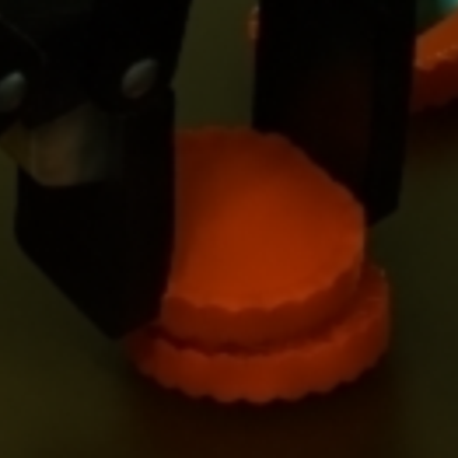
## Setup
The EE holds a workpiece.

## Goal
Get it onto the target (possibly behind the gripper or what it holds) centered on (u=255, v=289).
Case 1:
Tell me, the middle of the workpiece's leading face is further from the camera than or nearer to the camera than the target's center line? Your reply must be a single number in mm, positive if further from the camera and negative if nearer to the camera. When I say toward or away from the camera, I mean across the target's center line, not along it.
-1

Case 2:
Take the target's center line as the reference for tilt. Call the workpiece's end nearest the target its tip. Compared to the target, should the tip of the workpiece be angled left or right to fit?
Right.

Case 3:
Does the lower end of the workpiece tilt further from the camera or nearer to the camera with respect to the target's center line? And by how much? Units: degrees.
Further, 14.5 degrees

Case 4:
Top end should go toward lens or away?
away

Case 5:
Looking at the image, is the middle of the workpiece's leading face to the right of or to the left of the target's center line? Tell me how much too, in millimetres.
Left, 3 mm

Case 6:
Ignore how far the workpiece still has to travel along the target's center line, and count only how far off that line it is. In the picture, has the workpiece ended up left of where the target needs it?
Yes

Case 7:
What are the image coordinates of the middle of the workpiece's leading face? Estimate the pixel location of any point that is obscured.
(227, 255)

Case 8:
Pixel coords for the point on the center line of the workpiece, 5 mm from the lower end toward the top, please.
(230, 224)

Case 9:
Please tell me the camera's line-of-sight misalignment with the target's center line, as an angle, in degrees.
61.1 degrees

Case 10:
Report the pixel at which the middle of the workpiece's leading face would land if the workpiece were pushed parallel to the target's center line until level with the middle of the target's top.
(228, 293)

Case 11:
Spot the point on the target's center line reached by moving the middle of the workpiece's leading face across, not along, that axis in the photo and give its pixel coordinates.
(254, 251)
